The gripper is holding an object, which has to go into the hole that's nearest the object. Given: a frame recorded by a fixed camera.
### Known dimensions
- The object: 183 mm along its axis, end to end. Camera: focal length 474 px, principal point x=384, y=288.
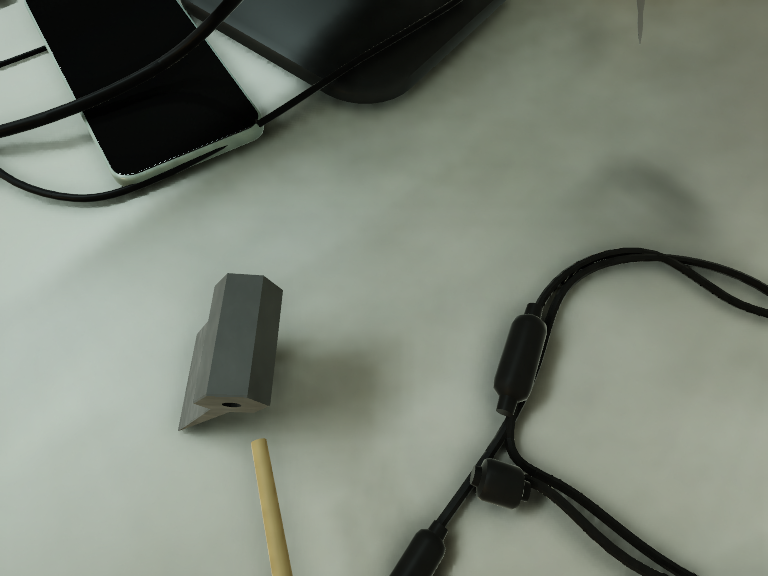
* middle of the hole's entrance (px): x=231, y=404
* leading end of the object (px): x=258, y=441
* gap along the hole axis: 9.2 mm
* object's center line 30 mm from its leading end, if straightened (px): x=244, y=563
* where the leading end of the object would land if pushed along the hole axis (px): x=262, y=408

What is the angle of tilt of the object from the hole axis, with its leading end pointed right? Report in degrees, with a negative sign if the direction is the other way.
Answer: -15.7

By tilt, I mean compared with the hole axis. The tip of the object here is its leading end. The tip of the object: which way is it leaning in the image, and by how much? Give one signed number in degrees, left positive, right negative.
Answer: 15.7°

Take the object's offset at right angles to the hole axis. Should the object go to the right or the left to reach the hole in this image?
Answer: The left

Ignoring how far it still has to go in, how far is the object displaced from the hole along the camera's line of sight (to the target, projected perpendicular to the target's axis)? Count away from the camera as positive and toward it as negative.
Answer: +2.4 mm

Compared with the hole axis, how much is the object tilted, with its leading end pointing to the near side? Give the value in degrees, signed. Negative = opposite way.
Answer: -11.0
